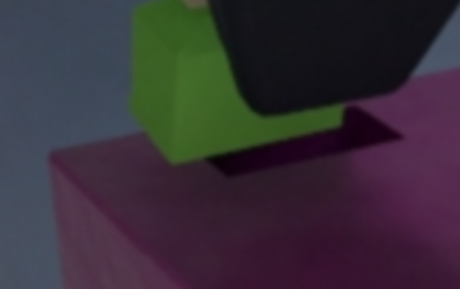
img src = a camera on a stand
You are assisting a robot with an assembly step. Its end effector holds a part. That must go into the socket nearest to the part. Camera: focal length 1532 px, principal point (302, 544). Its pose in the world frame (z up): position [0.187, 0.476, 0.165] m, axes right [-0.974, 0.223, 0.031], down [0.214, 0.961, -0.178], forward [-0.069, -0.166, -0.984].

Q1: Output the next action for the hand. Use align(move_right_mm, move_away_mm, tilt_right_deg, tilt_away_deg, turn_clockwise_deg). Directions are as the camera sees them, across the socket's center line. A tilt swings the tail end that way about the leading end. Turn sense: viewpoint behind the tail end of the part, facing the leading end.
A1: align(5.0, 5.2, -7, 12, 3)
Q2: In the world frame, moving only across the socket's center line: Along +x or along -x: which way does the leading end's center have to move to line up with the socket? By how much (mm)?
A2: -x, 5.7 mm
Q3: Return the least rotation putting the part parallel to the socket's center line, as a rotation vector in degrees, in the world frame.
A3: [13, 3, 5]
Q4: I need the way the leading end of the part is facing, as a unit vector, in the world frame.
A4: [0.20, 0.49, -0.85]
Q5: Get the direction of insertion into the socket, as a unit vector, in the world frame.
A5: [0.11, 0.68, -0.73]
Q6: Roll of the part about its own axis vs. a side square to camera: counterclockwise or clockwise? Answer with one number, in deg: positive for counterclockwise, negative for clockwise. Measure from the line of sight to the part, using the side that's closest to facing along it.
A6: +31
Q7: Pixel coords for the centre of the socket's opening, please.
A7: (294, 139)
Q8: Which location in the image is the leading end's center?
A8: (236, 119)
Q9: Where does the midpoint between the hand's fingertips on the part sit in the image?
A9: (295, 73)
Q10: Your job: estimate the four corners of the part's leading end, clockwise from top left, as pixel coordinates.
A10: (129, 112), (295, 77), (340, 126), (171, 164)
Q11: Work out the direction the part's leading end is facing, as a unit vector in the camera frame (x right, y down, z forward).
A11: [-0.11, 0.66, 0.74]
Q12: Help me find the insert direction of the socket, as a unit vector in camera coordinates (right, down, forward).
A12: [0.02, 0.80, 0.59]
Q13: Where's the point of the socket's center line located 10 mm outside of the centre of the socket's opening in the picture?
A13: (292, 26)
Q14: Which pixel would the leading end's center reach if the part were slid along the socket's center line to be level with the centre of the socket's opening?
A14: (238, 164)
